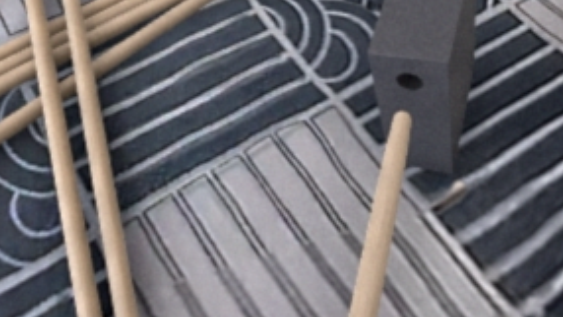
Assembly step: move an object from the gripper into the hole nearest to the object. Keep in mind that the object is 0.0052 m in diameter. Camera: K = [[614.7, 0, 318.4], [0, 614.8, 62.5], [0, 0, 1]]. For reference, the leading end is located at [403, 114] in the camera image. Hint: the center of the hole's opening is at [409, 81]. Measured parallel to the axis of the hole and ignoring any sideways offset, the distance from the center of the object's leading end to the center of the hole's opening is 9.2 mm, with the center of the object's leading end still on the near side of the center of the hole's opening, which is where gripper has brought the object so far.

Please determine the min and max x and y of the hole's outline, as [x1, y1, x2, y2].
[395, 73, 423, 90]
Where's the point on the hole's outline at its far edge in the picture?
[407, 89]
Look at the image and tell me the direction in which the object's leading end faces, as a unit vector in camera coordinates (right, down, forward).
[0.25, -0.76, 0.60]
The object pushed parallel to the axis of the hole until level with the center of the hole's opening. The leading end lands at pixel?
[411, 82]
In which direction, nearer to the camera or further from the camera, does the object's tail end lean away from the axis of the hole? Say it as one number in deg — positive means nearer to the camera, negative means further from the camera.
2
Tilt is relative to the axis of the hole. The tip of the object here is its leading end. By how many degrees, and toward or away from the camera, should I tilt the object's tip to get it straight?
2 degrees, toward the camera.
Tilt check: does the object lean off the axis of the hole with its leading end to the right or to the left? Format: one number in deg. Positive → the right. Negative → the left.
-3
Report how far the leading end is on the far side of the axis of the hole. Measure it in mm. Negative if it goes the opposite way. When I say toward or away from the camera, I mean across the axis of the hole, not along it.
0.2
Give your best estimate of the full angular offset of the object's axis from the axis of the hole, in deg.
3°
